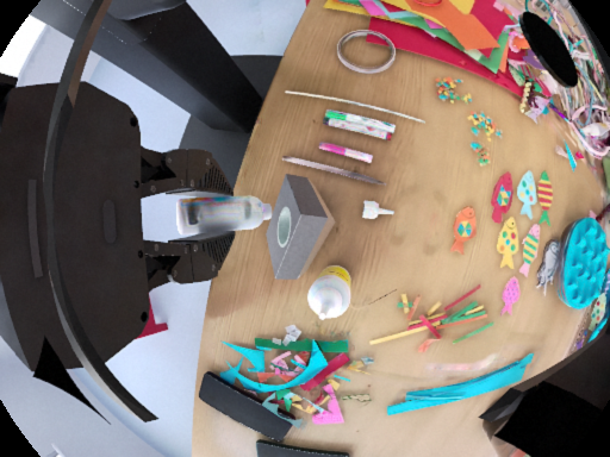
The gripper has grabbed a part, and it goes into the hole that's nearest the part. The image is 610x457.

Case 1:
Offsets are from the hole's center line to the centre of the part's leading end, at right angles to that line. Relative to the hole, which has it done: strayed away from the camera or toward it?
away

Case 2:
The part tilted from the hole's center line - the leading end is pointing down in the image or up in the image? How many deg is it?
9 degrees up

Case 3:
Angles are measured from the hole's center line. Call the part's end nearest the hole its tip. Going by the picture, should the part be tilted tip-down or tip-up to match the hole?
tip-down

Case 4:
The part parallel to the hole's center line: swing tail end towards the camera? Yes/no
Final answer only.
No

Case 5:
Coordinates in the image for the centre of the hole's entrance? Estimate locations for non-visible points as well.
[283, 227]

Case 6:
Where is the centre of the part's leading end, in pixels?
[268, 211]

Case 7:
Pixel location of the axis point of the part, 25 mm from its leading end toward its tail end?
[244, 212]

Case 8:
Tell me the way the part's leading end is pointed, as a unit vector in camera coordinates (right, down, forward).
[0.83, -0.08, 0.56]

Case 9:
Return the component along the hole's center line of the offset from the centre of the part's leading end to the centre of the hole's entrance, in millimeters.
12.7

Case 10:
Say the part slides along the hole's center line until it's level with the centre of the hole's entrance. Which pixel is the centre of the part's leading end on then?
[280, 212]

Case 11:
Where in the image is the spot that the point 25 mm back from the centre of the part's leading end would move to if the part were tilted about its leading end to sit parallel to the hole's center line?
[243, 208]
